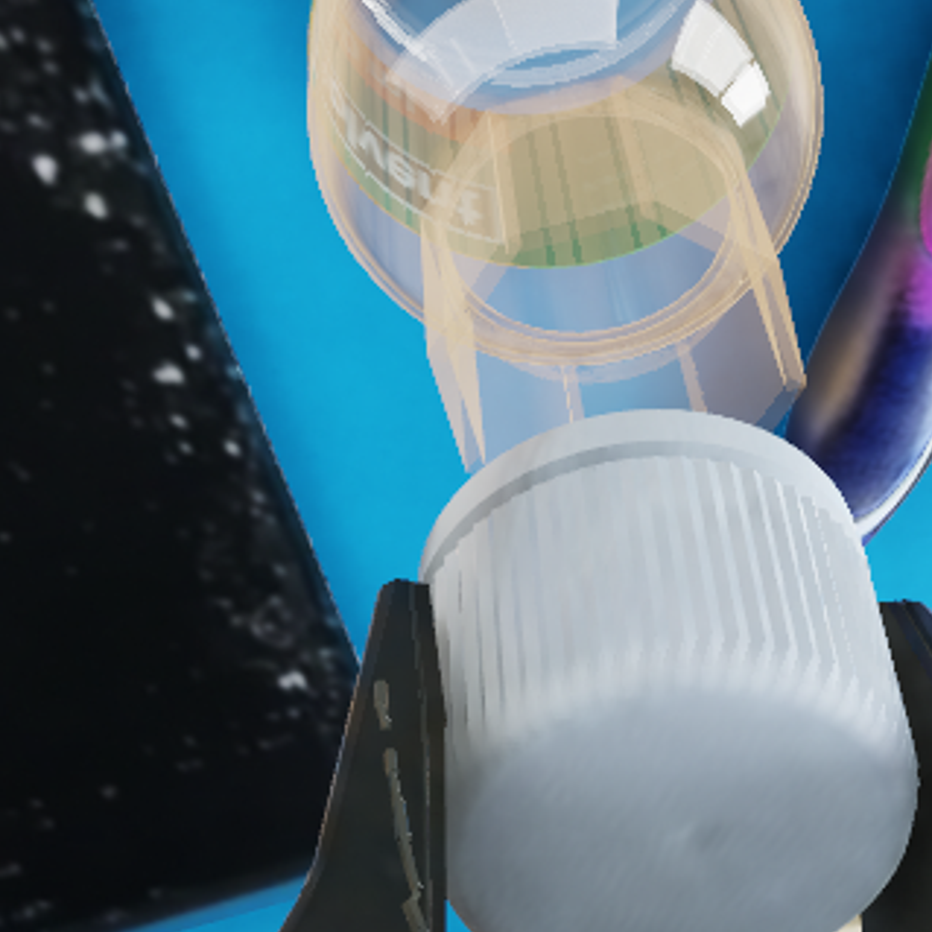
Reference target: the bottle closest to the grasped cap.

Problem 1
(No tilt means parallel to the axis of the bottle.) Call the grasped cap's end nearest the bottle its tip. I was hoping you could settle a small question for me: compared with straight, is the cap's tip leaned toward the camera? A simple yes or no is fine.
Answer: Yes

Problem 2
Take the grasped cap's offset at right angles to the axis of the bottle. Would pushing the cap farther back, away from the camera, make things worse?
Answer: Yes

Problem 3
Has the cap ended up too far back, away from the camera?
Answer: Yes

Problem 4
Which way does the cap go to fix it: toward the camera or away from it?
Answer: Toward the camera, 15.5 mm.

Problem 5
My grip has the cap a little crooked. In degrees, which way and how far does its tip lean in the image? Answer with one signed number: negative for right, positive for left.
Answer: -2°

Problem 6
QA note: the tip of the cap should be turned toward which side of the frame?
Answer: Left
